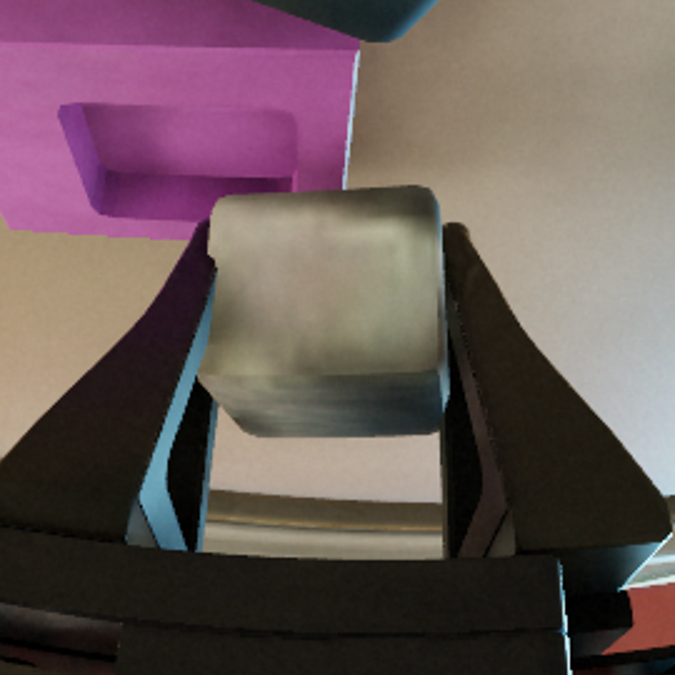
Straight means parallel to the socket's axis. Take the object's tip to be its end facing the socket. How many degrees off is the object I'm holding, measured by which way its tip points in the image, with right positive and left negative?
2°
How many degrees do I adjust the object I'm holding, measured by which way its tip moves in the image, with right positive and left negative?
-2°
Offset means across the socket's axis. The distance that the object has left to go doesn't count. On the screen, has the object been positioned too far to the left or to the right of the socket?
It has been positioned too far to the right.
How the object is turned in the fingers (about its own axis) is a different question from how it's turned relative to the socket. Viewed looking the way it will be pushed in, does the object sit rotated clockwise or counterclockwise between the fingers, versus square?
counterclockwise
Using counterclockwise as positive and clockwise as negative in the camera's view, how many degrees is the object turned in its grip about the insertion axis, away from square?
+8°
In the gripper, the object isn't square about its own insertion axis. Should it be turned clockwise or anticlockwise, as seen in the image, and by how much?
clockwise, 8°
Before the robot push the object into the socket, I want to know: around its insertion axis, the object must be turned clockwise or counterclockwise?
Clockwise
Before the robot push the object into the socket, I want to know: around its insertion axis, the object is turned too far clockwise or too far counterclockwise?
Too far counterclockwise
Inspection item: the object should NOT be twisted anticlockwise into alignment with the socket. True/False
True
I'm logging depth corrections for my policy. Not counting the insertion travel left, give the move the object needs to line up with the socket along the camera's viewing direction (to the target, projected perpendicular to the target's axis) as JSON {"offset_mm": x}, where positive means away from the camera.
{"offset_mm": 1.9}
